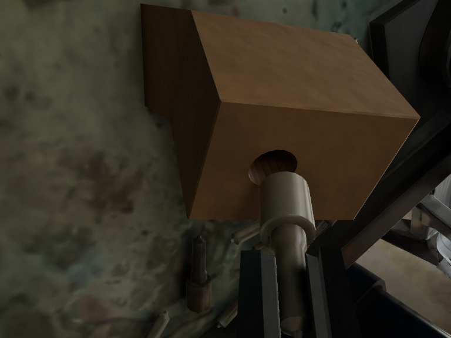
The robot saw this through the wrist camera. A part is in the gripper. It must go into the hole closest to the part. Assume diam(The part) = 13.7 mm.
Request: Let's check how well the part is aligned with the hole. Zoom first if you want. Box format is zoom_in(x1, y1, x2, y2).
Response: zoom_in(170, 50, 450, 330)
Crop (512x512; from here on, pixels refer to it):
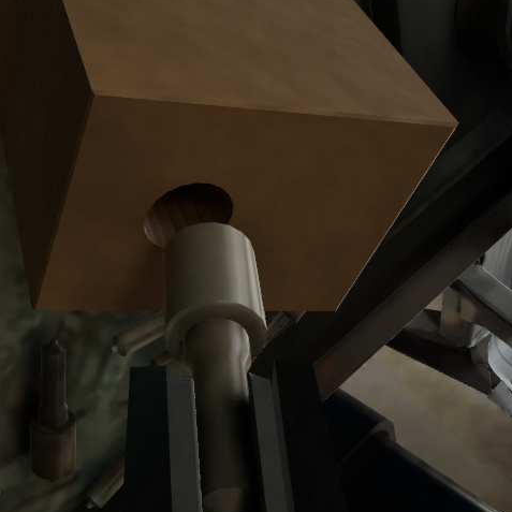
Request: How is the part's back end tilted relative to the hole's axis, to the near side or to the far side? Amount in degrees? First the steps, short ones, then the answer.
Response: If it were straight, the part would be seen about 51° from end-on
It's seen about 41° from end-on
Its back end leans 51 - 41 = 10° to the near side, so its leading end points to the far side
Final answer: near side, 10 degrees
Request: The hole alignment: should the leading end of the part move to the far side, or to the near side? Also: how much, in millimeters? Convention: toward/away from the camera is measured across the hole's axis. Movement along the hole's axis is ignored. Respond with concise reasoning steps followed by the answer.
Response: Leading end at (207, 256), hole at (188, 217)
Gap along the axis ≈ 8.6 mm
Pushed straight in, it lands at (191, 217)
Its miss has a component of 1.1 px to the far side
Scale that way ≈ 4.24 px/mm
Offset = 1.1 / 4.24 = 0.3 mm
Final answer: near side, 0.3 mm
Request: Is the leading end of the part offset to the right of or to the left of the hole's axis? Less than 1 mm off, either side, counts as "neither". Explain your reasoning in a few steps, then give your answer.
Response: Leading end at (207, 256), hole at (188, 217)
Gap along the axis ≈ 8.6 mm
Pushed straight in, it lands at (191, 217)
Its miss has a component of 2.9 px right
Scale that way ≈ 6.3 px/mm
Offset = 2.9 / 6.3 = 0.5 mm
Final answer: neither
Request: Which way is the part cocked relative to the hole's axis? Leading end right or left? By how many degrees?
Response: right, 11 degrees
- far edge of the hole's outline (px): (200, 245)
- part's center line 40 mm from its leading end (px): (229, 489)
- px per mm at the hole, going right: 6.3
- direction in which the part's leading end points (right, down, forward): [0.04, -0.61, 0.79]
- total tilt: 15 degrees
